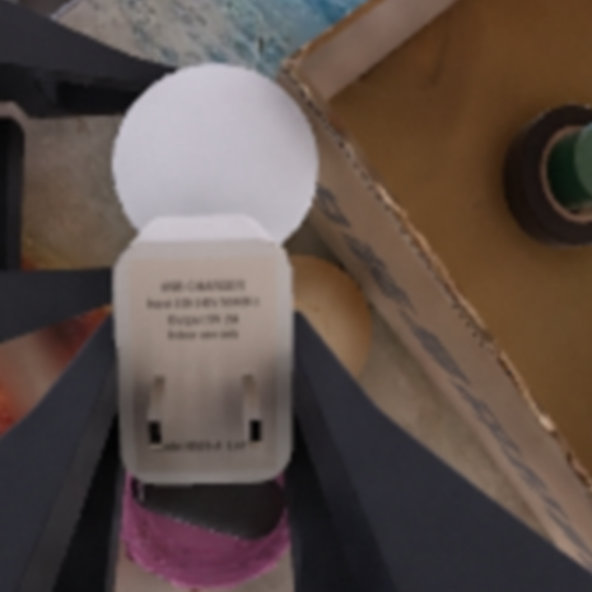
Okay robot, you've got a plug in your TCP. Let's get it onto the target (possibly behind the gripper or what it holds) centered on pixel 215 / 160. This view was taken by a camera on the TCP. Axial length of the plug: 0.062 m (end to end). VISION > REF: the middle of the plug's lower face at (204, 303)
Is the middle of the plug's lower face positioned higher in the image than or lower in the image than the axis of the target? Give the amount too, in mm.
34 mm lower
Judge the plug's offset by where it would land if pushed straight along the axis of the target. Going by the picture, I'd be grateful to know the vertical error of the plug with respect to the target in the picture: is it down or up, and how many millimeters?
Down, 34 mm
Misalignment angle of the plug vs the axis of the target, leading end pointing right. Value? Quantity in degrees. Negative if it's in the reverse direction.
0
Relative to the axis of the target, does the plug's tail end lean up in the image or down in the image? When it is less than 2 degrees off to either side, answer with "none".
down
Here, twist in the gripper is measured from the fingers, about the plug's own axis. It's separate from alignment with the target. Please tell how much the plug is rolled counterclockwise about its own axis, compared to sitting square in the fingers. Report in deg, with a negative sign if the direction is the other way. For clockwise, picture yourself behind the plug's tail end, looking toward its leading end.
1
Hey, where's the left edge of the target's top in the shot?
(112, 160)
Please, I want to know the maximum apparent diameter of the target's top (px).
205
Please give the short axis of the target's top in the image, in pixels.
199
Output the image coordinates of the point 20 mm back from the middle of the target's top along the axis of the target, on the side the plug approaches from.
(216, 144)
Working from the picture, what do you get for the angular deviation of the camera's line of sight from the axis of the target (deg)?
10
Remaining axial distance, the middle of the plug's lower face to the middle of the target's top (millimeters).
Hard to tell when looking along the axis: about 0 to 14 mm. A side view would help.
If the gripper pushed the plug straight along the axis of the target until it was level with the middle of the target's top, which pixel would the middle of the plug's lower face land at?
(204, 301)
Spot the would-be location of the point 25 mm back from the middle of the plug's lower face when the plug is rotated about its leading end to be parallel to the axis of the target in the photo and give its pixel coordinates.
(203, 309)
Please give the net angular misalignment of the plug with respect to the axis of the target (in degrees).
9
